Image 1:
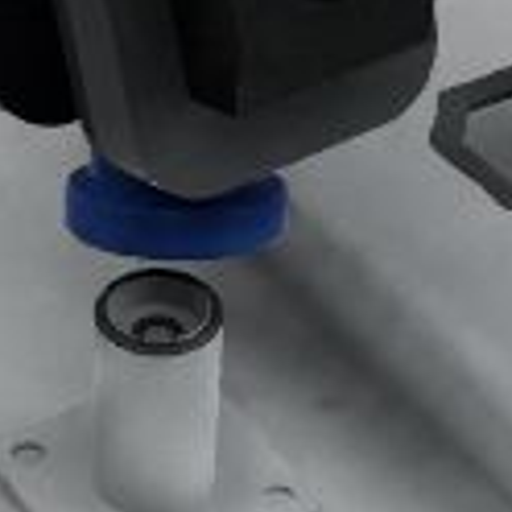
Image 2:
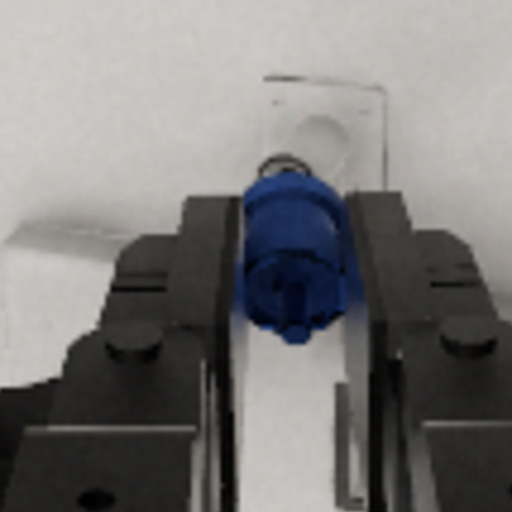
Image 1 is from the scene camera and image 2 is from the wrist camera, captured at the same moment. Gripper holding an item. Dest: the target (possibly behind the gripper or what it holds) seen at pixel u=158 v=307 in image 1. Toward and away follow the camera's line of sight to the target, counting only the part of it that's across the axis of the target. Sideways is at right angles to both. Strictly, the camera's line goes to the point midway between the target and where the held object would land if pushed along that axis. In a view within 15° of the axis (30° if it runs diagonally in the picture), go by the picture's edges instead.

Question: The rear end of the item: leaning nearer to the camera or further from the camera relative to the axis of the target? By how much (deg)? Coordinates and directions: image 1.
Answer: 23 deg further
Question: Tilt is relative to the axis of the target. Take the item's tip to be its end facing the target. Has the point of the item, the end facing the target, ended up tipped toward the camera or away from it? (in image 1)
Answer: Toward the camera
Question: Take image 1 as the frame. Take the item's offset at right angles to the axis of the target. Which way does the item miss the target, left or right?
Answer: right
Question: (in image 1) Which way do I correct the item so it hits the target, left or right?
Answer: left
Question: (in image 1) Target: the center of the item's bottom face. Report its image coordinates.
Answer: x=176, y=230
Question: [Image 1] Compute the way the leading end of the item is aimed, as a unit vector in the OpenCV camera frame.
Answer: [-0.05, 0.96, 0.28]
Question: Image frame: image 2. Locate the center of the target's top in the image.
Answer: x=285, y=186
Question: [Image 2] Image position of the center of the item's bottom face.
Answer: x=290, y=217
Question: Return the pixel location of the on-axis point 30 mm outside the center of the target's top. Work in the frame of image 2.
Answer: x=195, y=291
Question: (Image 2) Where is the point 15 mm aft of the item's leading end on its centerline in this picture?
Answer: x=292, y=294
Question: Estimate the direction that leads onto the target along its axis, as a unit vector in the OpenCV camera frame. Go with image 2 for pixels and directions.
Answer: [0.34, -0.28, 0.90]
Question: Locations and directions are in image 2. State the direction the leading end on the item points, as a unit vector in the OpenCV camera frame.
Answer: [-0.01, -0.48, 0.88]
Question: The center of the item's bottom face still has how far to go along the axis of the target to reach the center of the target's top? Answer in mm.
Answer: 4.1 mm
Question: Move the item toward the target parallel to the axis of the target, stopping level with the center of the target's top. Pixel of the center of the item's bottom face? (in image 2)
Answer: x=300, y=205
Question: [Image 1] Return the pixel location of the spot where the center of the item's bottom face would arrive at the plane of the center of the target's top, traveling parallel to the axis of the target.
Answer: x=174, y=278
